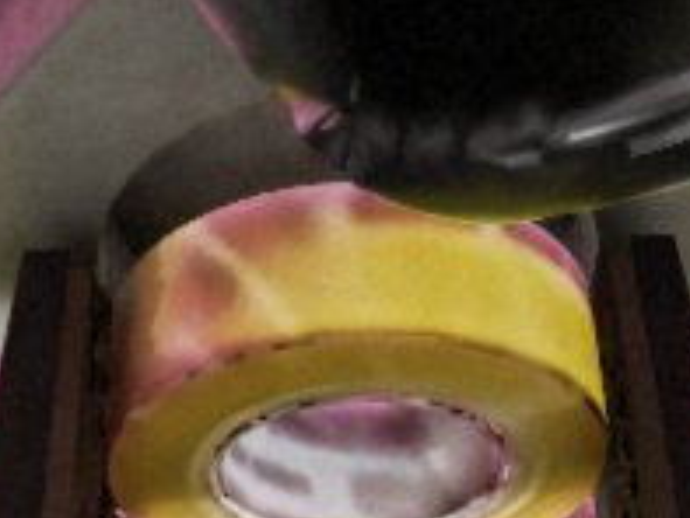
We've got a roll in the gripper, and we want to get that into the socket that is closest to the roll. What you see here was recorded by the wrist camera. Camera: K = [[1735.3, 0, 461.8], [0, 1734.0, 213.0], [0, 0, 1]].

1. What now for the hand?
Swing the roll's rear end 5 degrees nearer to the camera, pivoting on its leading end. Shift the roll 2.3 mm nearer to the camera. Then slide it straight in.
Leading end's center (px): (353, 324)
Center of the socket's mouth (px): (351, 266)
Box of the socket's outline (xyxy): [98, 90, 597, 409]
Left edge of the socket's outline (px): (100, 275)
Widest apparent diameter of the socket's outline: 499 px
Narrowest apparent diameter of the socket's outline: 318 px
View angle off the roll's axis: 57 degrees
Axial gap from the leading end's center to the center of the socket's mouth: 5.3 mm
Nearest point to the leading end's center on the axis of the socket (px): (352, 309)
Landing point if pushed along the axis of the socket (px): (352, 281)
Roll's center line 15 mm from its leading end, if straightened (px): (358, 457)
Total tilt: 5 degrees
